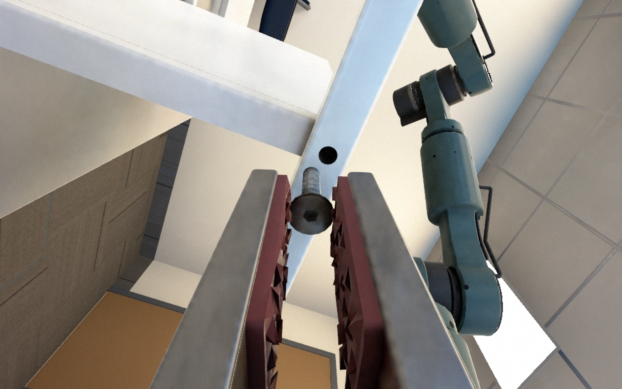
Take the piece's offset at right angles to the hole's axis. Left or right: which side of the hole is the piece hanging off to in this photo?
left
